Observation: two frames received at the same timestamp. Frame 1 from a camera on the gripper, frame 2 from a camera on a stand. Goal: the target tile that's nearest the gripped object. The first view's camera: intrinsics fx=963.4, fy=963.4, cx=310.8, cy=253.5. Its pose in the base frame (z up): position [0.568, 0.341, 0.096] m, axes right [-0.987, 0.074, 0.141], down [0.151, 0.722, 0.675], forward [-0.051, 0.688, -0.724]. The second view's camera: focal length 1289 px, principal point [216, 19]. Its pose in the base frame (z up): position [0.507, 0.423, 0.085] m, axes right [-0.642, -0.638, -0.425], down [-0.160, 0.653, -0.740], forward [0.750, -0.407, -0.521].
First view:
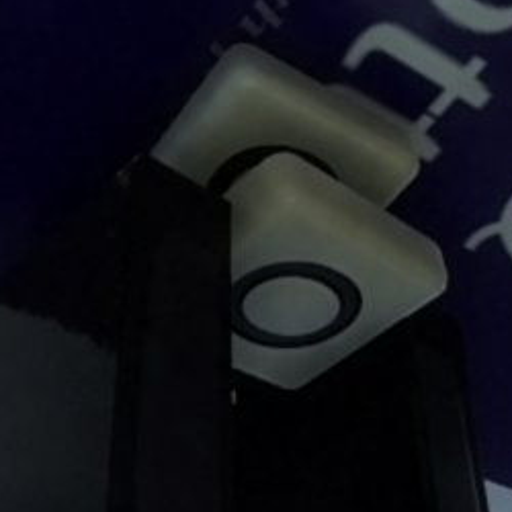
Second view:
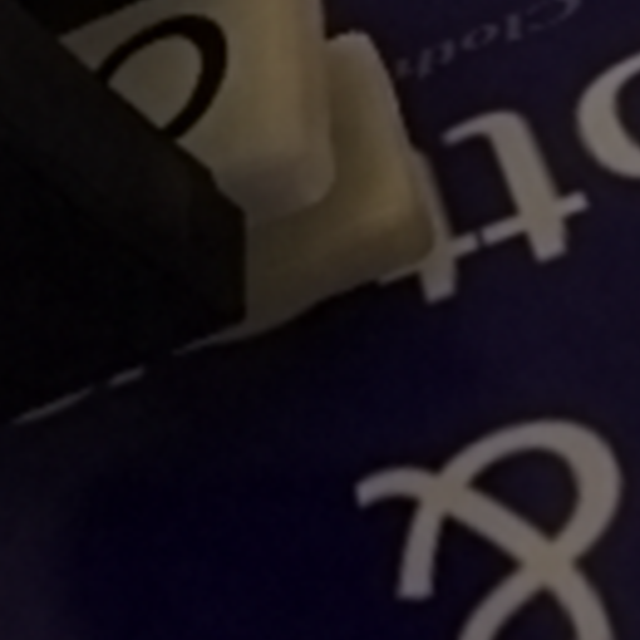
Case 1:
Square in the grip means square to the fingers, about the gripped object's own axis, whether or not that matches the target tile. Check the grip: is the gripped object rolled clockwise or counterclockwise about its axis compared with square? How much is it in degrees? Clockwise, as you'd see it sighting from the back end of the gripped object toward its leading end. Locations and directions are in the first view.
0 deg
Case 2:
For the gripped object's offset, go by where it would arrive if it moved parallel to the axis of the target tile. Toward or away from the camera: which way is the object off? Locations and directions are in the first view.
Away from the camera
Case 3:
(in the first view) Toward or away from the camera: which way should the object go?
Toward the camera
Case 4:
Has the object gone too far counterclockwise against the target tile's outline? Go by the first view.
No
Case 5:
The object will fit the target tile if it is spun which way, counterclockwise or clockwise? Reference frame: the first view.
counterclockwise
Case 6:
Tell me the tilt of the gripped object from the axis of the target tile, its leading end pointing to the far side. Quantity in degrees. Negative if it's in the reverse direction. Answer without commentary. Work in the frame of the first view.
-6
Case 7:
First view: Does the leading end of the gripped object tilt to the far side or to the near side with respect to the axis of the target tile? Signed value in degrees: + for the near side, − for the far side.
6
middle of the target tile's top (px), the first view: [272, 200]
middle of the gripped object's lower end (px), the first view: [285, 264]
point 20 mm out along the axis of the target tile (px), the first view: [305, 384]
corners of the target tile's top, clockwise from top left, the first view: [241, 62], [432, 167], [297, 309], [112, 232]
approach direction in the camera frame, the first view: [-0.14, -0.68, 0.72]
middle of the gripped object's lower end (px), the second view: [188, 132]
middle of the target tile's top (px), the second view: [248, 159]
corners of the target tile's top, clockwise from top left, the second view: [114, 122], [364, 17], [420, 206], [114, 324]
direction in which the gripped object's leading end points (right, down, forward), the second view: [0.50, 0.66, 0.55]
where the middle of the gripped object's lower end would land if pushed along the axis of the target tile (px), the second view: [224, 189]
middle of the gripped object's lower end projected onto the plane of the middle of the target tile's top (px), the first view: [277, 223]
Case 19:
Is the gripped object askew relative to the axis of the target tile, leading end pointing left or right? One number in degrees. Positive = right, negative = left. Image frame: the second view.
6
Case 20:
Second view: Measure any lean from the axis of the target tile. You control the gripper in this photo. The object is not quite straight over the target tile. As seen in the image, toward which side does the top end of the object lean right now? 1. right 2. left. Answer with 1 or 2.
2
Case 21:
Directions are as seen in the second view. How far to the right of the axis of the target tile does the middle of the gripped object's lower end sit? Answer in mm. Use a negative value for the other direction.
-2.3
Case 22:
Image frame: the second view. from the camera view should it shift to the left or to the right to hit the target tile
to the right
